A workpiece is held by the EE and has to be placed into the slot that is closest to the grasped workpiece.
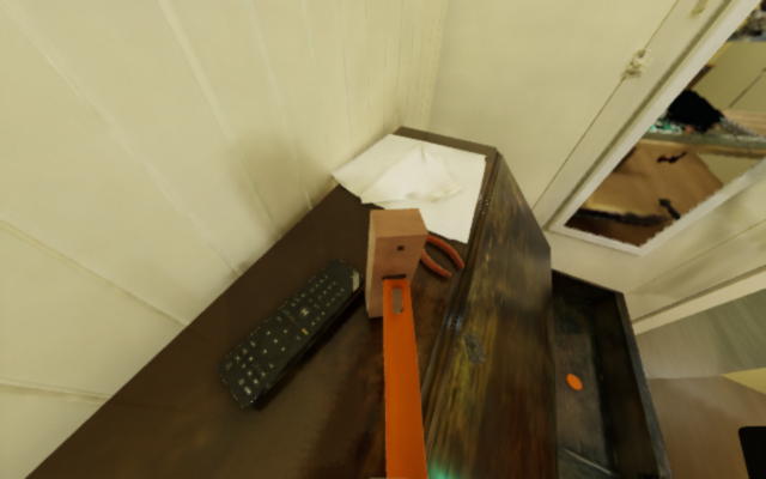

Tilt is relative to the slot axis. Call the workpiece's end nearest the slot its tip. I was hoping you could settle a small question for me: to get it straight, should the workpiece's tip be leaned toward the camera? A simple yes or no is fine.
Yes
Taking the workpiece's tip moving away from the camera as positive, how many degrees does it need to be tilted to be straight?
-7°
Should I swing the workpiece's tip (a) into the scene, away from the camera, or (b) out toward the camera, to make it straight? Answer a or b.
b
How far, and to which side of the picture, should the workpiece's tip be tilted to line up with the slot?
8° to the left
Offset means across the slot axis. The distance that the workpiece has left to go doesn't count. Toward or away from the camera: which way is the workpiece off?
Toward the camera
